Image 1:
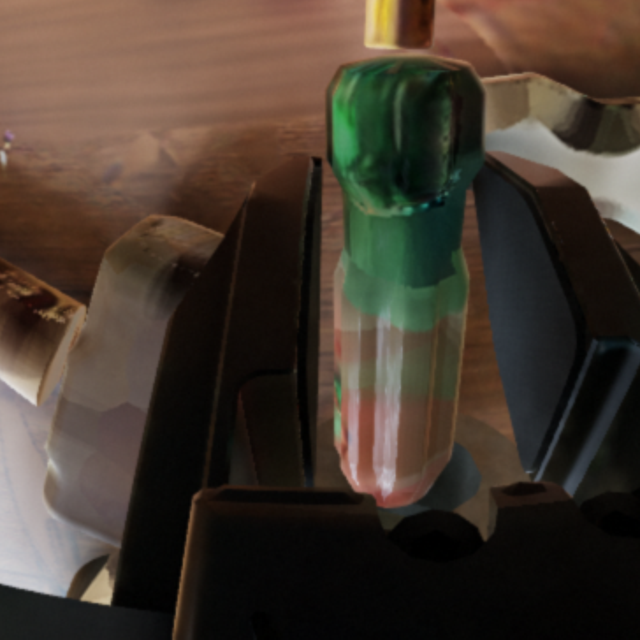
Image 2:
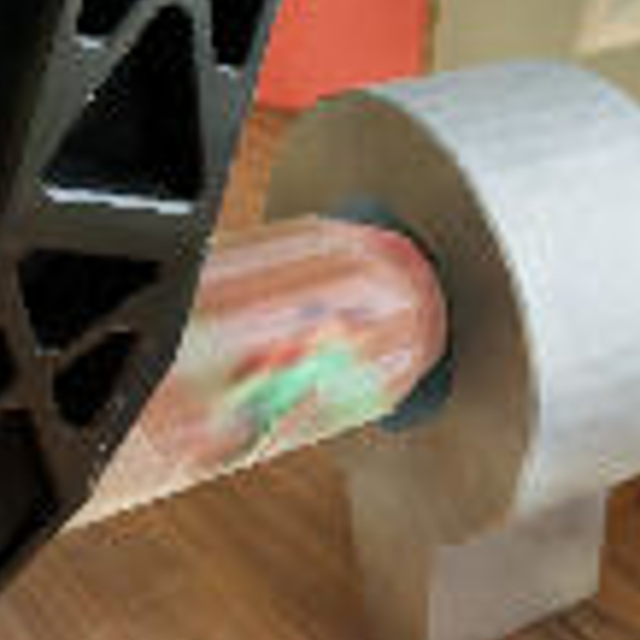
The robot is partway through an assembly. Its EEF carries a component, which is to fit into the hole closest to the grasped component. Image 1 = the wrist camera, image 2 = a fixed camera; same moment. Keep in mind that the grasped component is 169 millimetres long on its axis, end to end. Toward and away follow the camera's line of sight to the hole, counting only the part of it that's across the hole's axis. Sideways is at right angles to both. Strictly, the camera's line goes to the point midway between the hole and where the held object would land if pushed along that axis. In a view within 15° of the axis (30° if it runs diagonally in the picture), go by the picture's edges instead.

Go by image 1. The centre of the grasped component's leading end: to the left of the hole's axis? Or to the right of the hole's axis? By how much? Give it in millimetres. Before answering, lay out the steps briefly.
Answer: Leading end at [391, 483], hole at [415, 472]
Gap along the axis ≈ 0.6 mm
Pushed straight in, it lands at [390, 486]
Its miss has a component of 22.0 px to the left
Scale that way ≈ 4.93 px/mm
Offset = 22.0 / 4.93 = 4.5 mm
So: Left, 4.5 mm

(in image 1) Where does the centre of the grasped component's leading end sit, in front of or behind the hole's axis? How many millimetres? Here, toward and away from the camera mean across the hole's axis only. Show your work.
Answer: Image 1: leading end at [391, 483], hole at [415, 472]
Image 2: leading end at [402, 298], hole at [376, 311]
Let g be the gap along the axis, d the offset away from image 1's camera, and s the offset to the right in image 1
s ≈ -4.5 mm
In image 1 it looks -3.1 mm out along the axis: 0.75 g + 0.66 d + 0.01 s = -3.1
In image 2 it looks -0.6 mm across the axis (down is positive): 0.7 d - 0.71 s = -0.6
Solving: g = 0.7 mm, d = -5.4 mm
So: In front, 5.4 mm

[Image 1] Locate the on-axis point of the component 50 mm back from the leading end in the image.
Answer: [404, 260]

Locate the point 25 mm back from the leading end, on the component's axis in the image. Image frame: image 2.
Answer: [209, 360]

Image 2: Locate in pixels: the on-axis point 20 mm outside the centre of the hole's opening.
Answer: [224, 354]

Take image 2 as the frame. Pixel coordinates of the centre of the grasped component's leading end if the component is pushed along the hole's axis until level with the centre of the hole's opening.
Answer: [407, 297]
